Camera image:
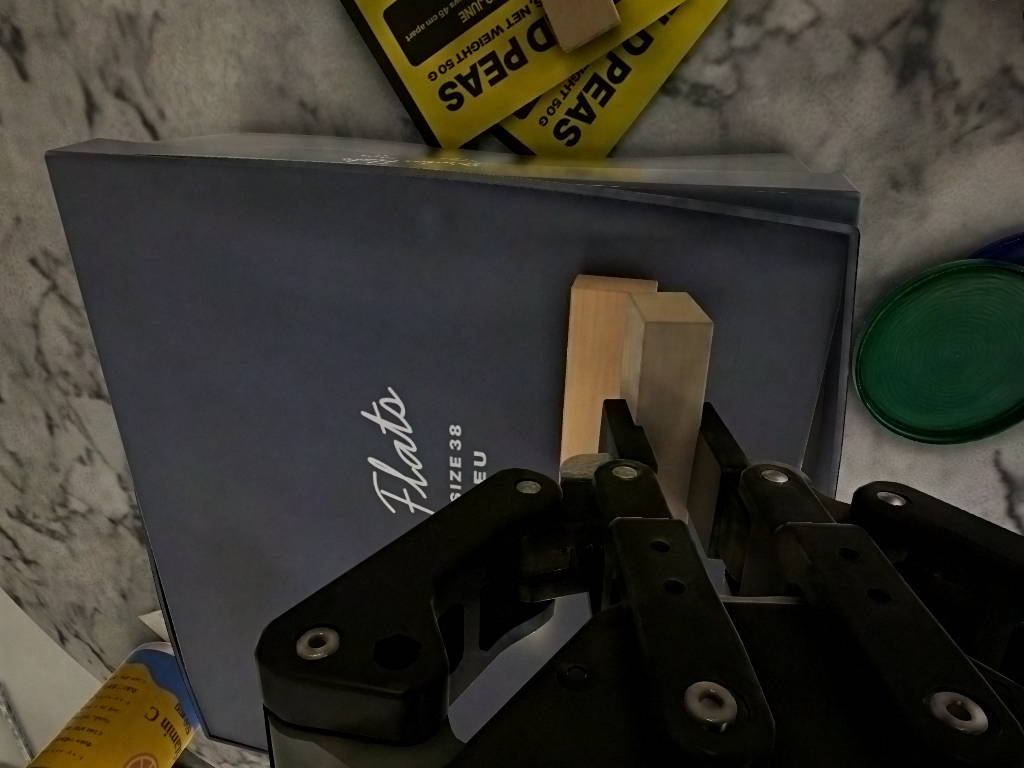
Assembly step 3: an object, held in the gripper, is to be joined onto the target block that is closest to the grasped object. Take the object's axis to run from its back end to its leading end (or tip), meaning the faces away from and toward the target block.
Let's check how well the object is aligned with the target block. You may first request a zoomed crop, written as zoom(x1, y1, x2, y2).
zoom(300, 80, 900, 680)
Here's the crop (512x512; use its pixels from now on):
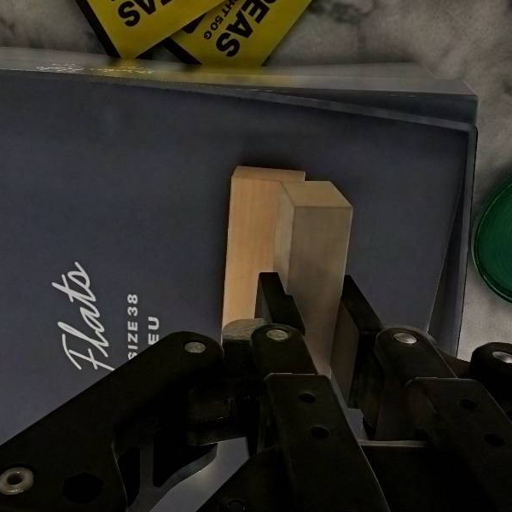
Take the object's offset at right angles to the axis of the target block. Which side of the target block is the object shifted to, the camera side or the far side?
The camera side, 11.1 mm.
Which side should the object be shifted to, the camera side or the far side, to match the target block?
The far side, 11.1 mm.
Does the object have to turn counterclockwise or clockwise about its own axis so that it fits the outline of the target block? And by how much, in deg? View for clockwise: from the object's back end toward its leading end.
Clockwise, 1°
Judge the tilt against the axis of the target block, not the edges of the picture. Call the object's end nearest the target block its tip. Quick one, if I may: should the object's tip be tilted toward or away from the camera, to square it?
Toward
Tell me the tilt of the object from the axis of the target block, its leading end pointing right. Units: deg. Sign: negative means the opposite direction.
-11
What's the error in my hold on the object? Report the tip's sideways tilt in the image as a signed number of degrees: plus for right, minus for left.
-11°
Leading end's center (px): (293, 298)
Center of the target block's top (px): (258, 276)
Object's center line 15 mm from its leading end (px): (302, 322)
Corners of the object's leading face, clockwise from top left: (279, 179), (331, 180), (305, 399), (262, 398)
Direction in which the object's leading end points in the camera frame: [0.02, -0.38, 0.92]
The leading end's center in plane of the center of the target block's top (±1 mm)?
No
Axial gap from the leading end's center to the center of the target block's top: 0.0335 m
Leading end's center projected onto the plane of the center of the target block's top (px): (297, 254)
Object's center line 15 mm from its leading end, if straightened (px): (291, 323)
